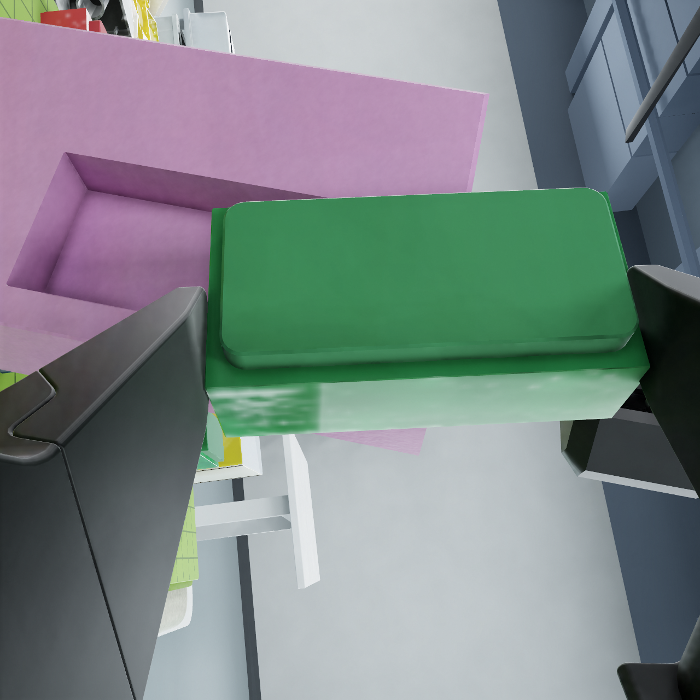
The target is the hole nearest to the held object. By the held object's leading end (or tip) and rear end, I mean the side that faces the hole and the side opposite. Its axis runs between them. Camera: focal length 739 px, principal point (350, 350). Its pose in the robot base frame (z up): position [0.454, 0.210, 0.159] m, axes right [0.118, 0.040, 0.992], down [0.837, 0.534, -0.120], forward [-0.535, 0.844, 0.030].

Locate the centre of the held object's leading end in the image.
(411, 342)

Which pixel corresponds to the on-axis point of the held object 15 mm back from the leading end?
(418, 297)

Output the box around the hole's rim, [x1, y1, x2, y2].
[5, 151, 357, 346]

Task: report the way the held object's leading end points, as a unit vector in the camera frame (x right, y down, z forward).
[0.00, 0.47, 0.89]

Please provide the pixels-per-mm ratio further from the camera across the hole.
4.2

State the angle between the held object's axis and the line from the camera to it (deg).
29°

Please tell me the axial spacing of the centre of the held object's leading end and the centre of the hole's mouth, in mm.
12.7 mm

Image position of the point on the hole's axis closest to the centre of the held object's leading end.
(169, 208)

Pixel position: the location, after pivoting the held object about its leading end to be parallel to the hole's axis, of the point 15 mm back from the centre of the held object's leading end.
(416, 305)

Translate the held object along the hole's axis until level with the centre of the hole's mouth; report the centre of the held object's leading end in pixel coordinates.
(407, 368)

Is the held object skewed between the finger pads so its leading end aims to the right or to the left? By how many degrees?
0°

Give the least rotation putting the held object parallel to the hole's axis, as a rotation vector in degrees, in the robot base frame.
[2, 0, 5]

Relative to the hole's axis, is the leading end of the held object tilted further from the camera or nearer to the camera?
Nearer

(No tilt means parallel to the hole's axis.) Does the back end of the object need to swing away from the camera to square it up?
No

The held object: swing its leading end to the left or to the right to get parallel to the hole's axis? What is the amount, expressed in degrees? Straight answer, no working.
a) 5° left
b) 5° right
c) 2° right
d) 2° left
c

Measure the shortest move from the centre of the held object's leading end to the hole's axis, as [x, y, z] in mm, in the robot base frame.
[-32.5, -5.8, -40.9]

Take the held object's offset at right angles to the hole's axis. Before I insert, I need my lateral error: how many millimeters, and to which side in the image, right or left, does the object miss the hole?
37.8 mm, right

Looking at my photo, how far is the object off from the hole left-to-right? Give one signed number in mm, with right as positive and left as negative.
+37.8 mm

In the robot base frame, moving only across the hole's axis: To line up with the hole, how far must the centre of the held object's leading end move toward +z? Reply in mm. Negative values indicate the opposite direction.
-40.9

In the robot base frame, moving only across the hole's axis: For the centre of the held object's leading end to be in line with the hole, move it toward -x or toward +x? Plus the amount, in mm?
-x, 32.5 mm

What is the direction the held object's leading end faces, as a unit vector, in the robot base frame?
[-0.08, 1.00, -0.03]

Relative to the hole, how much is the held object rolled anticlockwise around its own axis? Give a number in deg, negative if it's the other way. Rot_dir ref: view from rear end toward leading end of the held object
15

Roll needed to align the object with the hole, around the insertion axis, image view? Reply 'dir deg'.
cw 15

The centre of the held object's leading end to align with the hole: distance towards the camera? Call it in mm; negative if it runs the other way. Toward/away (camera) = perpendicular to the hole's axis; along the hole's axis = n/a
-36.7

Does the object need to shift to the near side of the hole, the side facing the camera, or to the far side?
far
